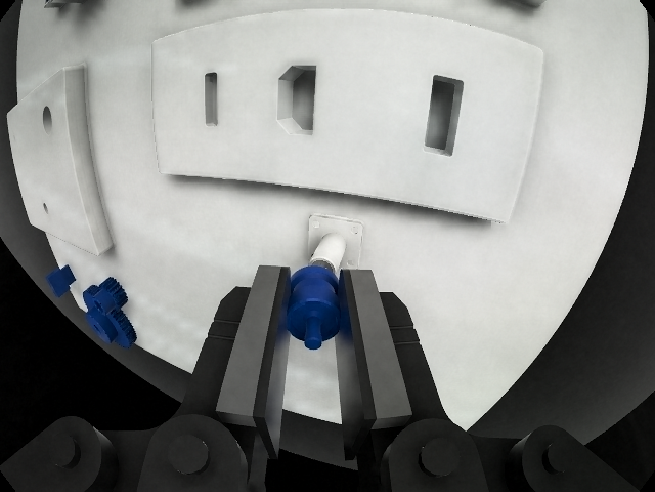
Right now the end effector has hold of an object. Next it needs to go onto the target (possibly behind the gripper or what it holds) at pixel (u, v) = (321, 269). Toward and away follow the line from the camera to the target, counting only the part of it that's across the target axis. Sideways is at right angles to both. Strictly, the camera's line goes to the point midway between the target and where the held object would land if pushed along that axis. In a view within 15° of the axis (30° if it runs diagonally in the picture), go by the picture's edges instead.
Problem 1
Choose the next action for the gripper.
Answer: Swing the object's rear end 12° to the left and 12° away from the viewer, pivoting on its leading end. Move the object 2 mm toward the viewer. Then slide it straight on.
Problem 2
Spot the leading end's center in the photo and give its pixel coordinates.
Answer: [314, 288]
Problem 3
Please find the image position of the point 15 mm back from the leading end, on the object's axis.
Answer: [313, 324]
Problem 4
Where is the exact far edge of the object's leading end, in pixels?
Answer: [305, 308]
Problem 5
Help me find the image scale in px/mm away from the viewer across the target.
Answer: 2.8
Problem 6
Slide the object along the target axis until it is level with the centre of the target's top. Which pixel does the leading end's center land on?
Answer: [320, 275]
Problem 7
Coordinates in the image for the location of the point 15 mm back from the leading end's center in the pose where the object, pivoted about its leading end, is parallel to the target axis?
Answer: [295, 327]
